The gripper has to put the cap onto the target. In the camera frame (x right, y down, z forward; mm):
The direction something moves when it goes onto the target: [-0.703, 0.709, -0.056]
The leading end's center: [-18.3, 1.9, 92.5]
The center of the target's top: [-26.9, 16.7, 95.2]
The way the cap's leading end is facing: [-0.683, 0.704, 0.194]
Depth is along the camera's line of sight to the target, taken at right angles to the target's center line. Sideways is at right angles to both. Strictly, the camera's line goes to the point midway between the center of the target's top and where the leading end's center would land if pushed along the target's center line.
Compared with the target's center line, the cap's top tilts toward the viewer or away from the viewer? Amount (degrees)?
14° toward
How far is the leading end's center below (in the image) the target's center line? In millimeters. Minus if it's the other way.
-4.6
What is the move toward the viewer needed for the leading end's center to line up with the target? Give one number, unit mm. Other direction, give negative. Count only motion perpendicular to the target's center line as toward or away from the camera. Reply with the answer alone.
-3.2
